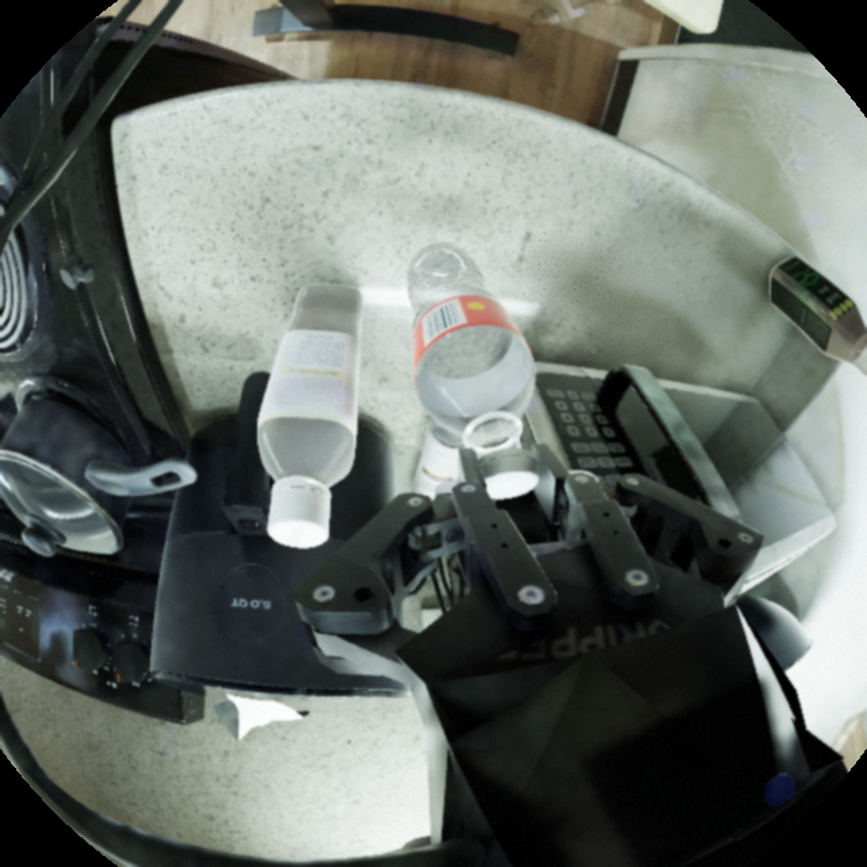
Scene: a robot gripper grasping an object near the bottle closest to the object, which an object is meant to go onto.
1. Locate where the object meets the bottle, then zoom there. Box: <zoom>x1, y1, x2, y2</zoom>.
<zoom>440, 390, 580, 530</zoom>
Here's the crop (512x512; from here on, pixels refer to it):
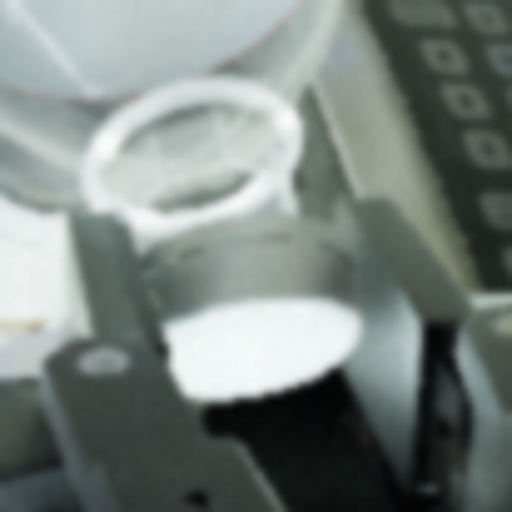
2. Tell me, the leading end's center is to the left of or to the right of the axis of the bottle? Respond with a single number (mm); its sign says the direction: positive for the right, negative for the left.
1.3
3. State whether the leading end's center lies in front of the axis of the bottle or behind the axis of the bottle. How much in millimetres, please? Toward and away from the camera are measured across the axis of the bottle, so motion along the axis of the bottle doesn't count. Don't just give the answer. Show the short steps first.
Leading end at (236, 270), bottle at (211, 223)
Gap along the axis ≈ 4.7 mm
Pushed straight on, it lands at (227, 241)
Its miss has a component of 21.8 px away from the viewer
Scale that way ≈ 4.73 px/mm
Offset = 21.8 / 4.73 = 4.6 mm
Answer: 4.6 mm behind
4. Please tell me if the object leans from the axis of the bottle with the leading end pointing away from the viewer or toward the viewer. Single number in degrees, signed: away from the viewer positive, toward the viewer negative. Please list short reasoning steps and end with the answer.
Leading end at (236, 270)
10 mm back along its center line: (249, 344)
If it were straight, that would be at (256, 337)
The difference has a component of 4.7 px away from the viewer
At about 4.31 px/mm, that's 4.7 / 4.31 = 1.1 mm
Its rear end leans asin(1.1 / 10) = 6° that way, so its leading end points toward the viewer
Answer: -6
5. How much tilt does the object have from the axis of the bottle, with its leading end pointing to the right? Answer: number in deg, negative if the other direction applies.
6
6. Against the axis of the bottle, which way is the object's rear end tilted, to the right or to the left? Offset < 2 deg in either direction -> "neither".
Left
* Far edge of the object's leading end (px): (251, 318)
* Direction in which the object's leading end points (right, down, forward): [-0.06, -0.83, 0.55]
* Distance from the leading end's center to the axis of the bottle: 4.8 mm
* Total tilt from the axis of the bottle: 8 deg
